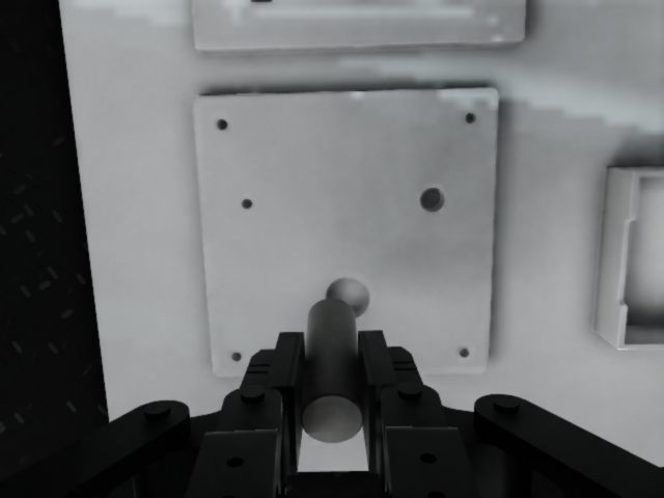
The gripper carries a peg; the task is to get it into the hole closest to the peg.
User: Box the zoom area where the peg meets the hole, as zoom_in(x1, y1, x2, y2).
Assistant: zoom_in(170, 180, 420, 430)
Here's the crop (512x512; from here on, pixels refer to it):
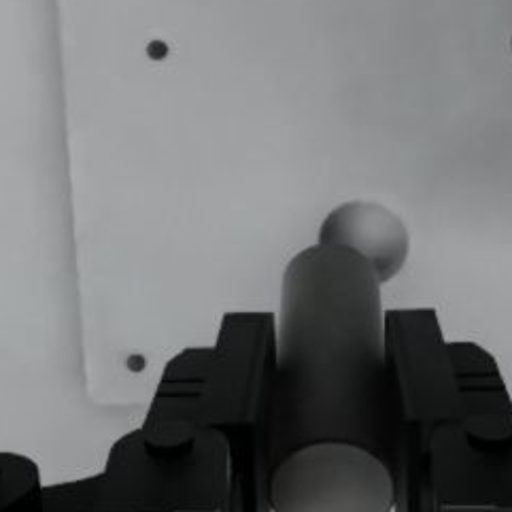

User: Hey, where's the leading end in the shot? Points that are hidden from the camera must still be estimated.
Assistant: (330, 285)

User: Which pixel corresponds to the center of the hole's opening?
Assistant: (363, 243)

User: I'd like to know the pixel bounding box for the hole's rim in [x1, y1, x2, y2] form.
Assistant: [318, 199, 408, 286]

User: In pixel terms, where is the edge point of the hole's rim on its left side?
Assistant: (318, 243)

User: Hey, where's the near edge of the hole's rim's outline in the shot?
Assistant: (363, 199)

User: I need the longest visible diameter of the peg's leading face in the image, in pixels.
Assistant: 98 px

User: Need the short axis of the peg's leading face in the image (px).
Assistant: 85 px

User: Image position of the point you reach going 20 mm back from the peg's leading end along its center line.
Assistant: (330, 355)

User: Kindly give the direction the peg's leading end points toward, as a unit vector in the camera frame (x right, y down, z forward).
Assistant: [0.00, -0.40, 0.92]

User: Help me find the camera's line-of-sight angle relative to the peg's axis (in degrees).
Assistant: 31°

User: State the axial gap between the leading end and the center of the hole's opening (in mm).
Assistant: 29.2 mm

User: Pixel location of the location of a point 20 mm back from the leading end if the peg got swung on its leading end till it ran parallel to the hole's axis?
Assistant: (328, 330)

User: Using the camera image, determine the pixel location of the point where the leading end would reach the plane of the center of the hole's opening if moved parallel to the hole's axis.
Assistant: (332, 233)

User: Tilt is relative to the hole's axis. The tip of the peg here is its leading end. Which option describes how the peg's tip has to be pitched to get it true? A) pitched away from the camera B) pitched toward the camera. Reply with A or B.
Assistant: A

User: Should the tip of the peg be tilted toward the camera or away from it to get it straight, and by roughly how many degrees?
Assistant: Away from the camera, 12°

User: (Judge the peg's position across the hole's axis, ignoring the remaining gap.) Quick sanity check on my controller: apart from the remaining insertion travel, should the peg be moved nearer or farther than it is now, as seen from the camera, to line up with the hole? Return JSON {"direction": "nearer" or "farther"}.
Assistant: {"direction": "farther"}

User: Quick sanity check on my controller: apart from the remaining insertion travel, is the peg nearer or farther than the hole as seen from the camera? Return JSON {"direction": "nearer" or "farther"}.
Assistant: {"direction": "nearer"}
